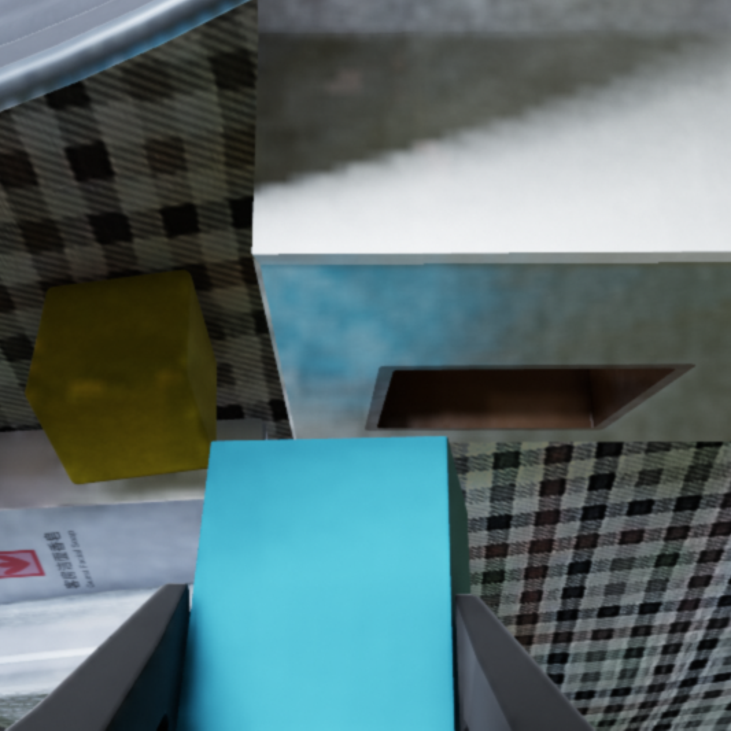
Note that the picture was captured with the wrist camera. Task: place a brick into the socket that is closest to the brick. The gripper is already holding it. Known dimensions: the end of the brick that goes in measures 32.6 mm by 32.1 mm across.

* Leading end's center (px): (348, 478)
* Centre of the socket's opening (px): (507, 402)
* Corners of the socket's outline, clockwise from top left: (389, 369), (676, 368), (597, 427), (377, 428)
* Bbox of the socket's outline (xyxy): [377, 368, 676, 428]
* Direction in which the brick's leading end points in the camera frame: [0.06, -0.86, 0.51]
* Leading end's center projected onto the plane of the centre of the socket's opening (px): (347, 409)
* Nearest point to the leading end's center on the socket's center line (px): (512, 472)
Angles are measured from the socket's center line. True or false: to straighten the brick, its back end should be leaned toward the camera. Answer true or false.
false
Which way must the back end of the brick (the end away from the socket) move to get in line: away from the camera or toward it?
Away from the camera
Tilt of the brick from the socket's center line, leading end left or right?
Right
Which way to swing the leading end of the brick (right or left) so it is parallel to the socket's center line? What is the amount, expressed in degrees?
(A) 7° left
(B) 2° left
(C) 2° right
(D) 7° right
B
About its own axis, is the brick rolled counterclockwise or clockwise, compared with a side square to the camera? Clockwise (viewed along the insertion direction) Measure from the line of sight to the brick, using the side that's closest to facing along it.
Counterclockwise
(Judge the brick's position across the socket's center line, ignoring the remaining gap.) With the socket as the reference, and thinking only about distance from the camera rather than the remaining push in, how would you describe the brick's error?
Further from the camera than the target
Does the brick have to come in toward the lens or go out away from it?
in
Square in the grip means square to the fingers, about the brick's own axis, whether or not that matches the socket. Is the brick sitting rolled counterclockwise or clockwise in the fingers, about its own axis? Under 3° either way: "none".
Counterclockwise
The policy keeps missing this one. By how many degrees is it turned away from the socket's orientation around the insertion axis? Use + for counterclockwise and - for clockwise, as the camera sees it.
13°
